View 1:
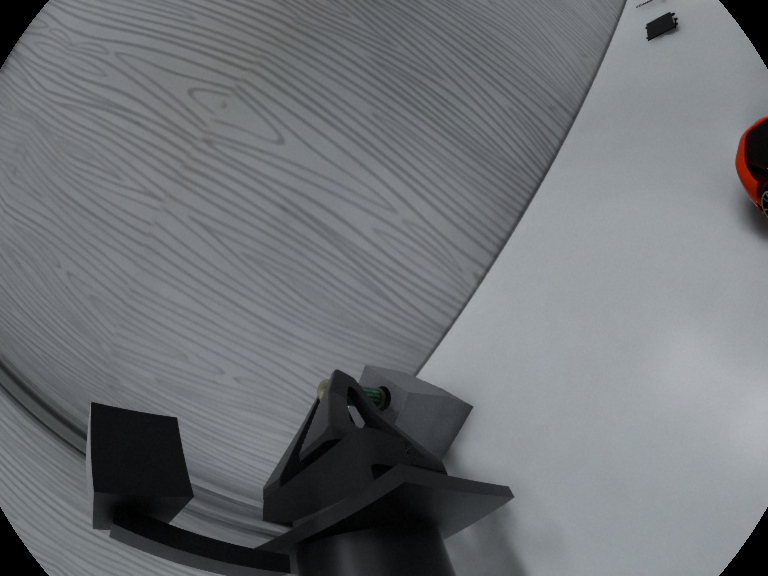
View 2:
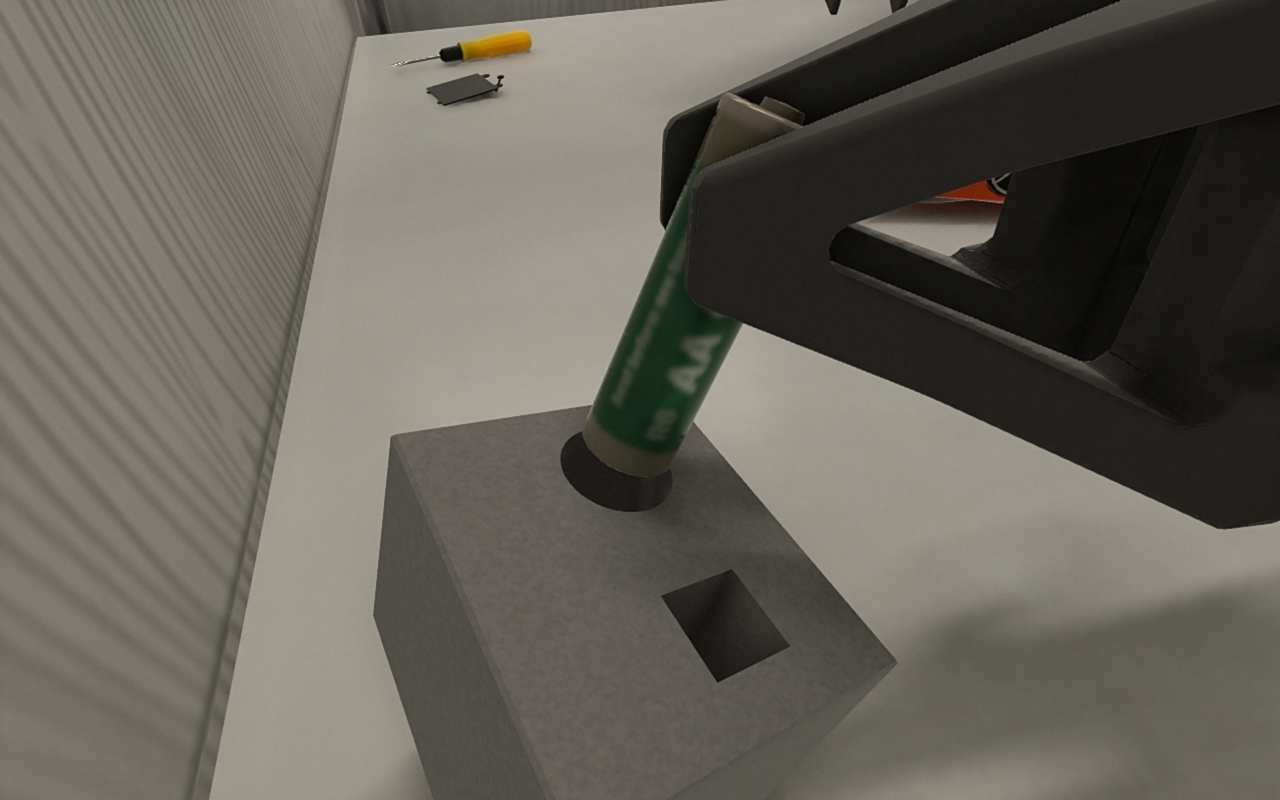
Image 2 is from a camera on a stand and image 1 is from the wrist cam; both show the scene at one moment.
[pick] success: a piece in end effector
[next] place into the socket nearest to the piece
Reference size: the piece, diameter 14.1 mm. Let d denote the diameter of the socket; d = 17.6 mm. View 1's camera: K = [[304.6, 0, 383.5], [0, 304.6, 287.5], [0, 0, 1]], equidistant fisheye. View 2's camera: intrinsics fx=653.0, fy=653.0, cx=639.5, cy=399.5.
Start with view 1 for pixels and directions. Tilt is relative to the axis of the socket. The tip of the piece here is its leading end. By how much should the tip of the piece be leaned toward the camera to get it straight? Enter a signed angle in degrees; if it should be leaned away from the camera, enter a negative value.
9.4°
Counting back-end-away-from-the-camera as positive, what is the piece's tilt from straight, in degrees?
-9.4 degrees
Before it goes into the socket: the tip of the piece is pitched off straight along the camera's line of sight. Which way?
Away from the lens
